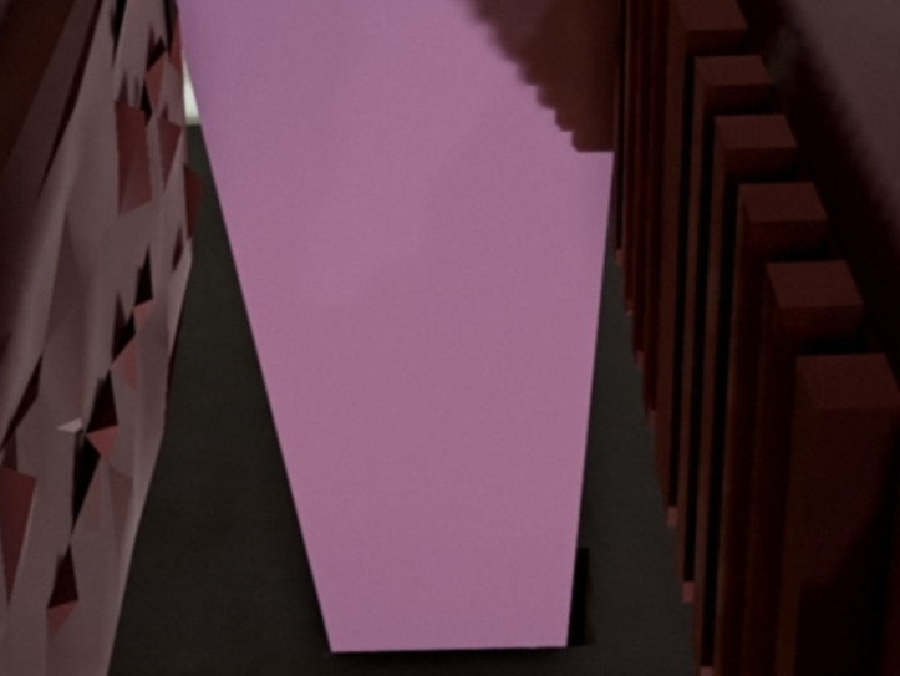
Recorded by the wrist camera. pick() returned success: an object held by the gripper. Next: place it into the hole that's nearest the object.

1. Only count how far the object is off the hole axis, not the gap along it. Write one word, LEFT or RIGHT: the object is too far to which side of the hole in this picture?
LEFT
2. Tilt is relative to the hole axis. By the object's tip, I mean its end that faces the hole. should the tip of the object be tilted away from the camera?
no
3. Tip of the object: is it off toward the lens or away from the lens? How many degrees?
Away from the lens, 5°
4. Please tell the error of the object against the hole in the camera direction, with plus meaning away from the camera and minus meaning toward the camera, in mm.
-3.9 mm
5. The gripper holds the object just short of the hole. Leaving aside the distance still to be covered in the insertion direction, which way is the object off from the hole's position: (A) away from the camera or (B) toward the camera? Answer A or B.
B
